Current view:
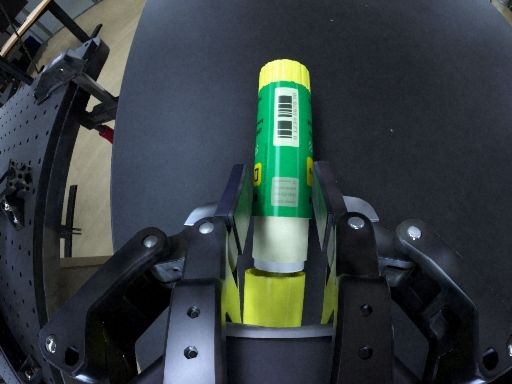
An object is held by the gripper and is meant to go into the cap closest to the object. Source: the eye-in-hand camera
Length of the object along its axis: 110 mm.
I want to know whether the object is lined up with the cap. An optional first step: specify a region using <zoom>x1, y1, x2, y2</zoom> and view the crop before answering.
<zoom>170, 90, 420, 340</zoom>
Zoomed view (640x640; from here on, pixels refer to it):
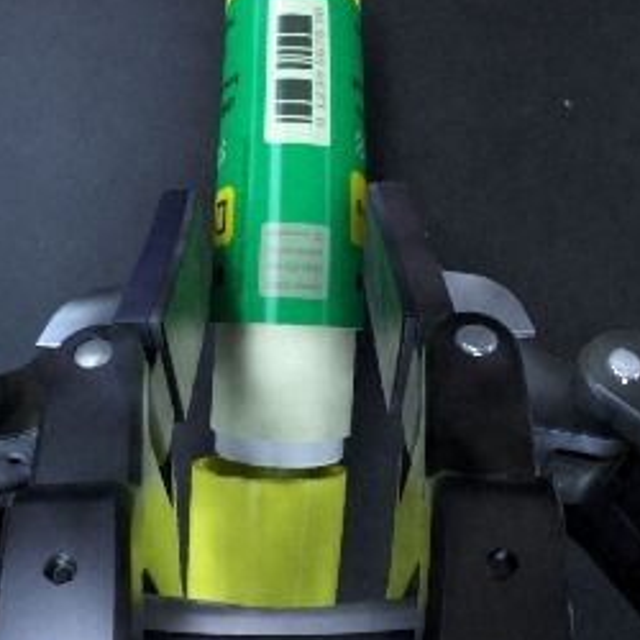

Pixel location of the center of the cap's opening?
(269, 466)

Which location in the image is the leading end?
(278, 454)

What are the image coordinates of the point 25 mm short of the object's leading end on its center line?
(285, 327)

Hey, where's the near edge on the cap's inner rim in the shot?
(268, 479)

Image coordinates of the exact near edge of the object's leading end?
(278, 468)

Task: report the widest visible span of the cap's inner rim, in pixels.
138

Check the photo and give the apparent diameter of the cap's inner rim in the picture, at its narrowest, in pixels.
23

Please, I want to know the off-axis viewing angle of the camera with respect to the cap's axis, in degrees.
80.1

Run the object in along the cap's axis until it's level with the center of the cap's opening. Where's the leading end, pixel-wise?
(277, 468)

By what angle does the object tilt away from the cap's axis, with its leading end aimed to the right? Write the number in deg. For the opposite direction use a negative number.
-0.6

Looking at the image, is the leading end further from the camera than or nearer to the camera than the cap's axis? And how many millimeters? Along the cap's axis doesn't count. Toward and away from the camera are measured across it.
Unclear from this view: probably between 5.0 mm nearer and 8.0 mm further. I'd look again from closer, or from another side.
